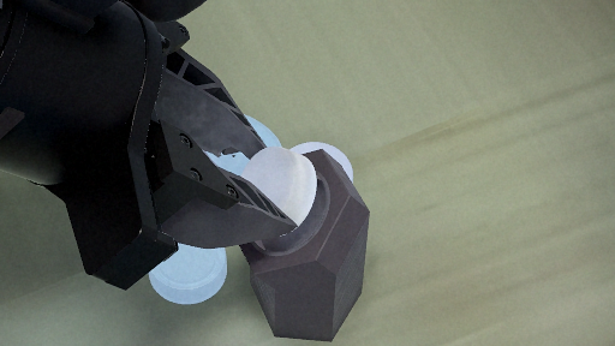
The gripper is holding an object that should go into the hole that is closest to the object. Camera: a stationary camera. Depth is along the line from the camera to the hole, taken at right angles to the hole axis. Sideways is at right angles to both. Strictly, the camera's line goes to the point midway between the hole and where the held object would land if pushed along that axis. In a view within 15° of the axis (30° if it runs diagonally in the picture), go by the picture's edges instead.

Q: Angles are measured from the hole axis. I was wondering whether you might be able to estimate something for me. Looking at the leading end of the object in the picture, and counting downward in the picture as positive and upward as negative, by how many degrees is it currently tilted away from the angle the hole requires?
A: -13°
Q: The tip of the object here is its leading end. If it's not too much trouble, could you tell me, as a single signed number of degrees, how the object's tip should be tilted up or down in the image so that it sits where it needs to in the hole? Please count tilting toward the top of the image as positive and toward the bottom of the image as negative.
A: -13°
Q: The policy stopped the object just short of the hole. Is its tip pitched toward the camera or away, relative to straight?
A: Its tip is pitched toward the camera.
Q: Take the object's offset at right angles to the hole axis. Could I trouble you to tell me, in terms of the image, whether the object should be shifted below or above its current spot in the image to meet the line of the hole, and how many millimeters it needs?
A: Below, 4 mm
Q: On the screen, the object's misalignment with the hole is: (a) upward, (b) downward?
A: (a) upward
